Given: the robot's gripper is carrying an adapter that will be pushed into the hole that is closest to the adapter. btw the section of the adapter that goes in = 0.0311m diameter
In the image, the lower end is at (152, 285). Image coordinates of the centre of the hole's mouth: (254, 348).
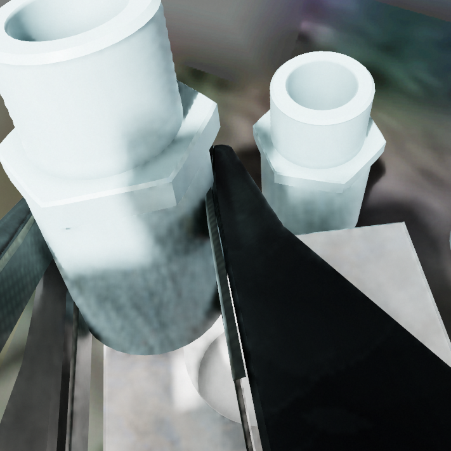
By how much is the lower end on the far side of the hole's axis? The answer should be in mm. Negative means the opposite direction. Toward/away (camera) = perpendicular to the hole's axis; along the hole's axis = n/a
9
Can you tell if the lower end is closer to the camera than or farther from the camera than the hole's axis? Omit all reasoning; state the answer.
Farther
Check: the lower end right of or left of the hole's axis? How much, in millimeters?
18 mm left
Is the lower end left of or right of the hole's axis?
Left
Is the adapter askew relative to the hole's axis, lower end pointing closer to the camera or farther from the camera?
Closer
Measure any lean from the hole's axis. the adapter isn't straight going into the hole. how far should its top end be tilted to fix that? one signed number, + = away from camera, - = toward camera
-13°
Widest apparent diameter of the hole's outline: 152 px
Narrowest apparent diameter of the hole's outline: 141 px
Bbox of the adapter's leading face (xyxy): [78, 228, 229, 356]
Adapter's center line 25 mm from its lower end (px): (126, 198)
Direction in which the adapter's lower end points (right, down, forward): [0.21, 0.76, 0.62]
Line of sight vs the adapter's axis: 38°
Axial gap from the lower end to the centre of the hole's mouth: 26 mm
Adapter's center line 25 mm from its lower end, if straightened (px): (126, 225)
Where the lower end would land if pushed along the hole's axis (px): (171, 329)
